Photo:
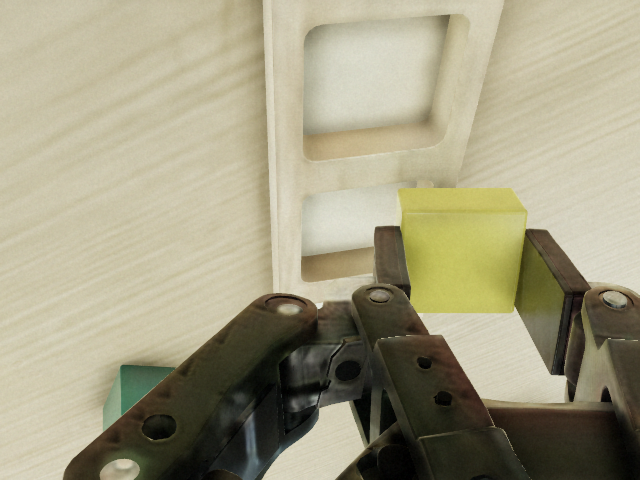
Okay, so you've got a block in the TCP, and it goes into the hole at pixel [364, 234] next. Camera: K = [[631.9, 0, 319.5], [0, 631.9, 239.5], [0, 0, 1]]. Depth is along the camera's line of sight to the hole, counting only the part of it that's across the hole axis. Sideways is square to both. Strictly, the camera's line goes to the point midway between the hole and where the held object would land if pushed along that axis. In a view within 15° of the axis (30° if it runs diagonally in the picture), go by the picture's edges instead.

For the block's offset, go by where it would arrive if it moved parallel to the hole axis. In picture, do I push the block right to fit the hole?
No
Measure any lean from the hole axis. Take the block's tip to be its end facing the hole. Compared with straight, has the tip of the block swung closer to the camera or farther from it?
farther
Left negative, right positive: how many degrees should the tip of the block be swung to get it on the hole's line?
-4.9°
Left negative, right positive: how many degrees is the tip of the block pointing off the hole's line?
4.9°
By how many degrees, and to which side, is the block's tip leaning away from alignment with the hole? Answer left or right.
4.9 degrees, right
